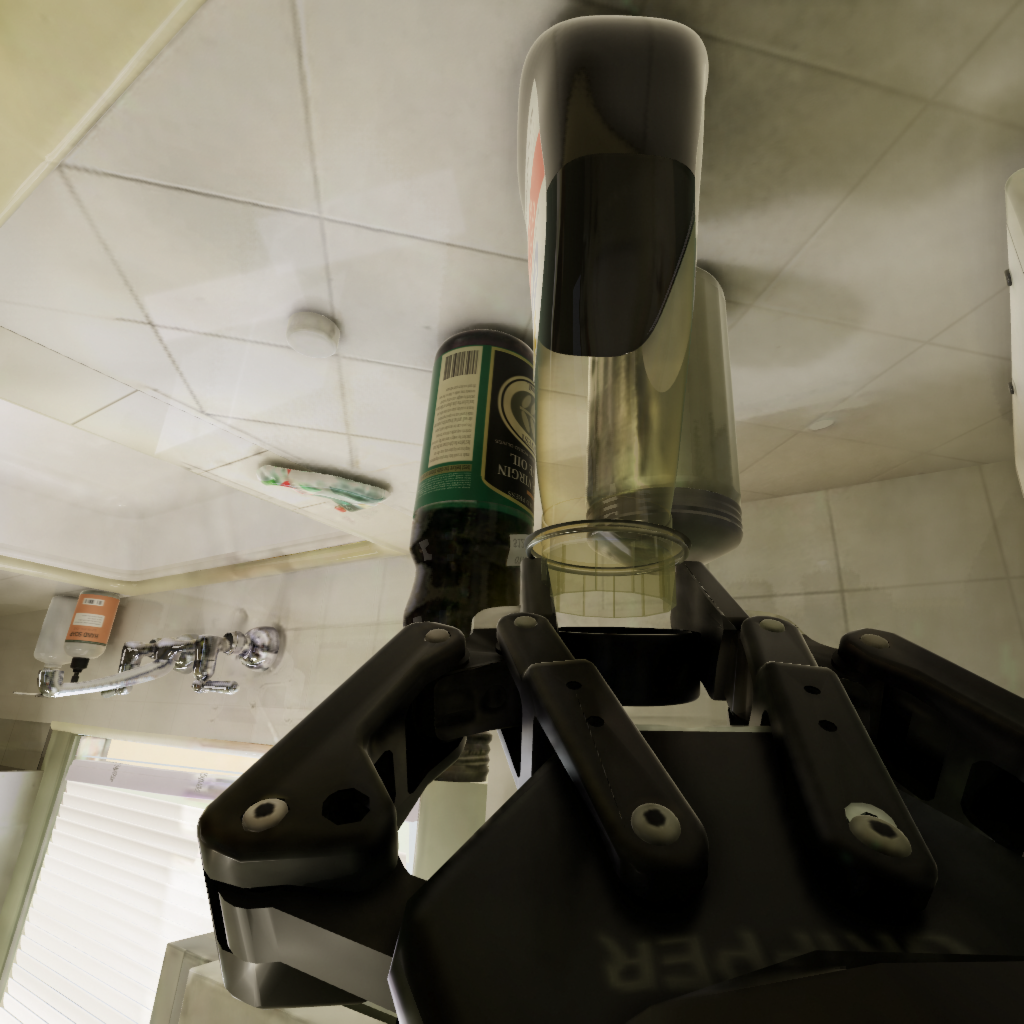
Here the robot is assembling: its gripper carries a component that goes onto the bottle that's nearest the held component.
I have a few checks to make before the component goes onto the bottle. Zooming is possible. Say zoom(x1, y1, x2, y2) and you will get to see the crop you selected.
zoom(470, 520, 720, 770)
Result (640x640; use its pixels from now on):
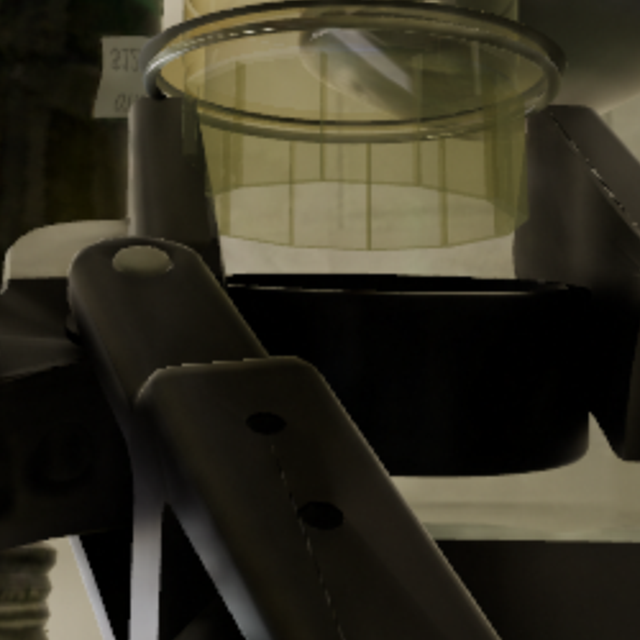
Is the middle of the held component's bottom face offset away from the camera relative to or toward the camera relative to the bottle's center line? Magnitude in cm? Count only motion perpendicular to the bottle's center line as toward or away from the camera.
away, 0.46 cm
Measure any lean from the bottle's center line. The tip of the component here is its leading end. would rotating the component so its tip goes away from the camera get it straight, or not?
yes
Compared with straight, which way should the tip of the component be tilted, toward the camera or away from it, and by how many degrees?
Away from the camera, 12°
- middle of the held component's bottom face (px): (381, 280)
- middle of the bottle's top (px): (347, 219)
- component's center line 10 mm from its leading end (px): (382, 382)
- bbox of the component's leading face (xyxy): [182, 270, 590, 293]
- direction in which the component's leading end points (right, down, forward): [0.02, -0.99, 0.15]
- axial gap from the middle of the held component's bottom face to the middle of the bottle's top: 0.53 cm
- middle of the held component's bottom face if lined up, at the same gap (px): (347, 272)
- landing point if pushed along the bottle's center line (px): (380, 229)
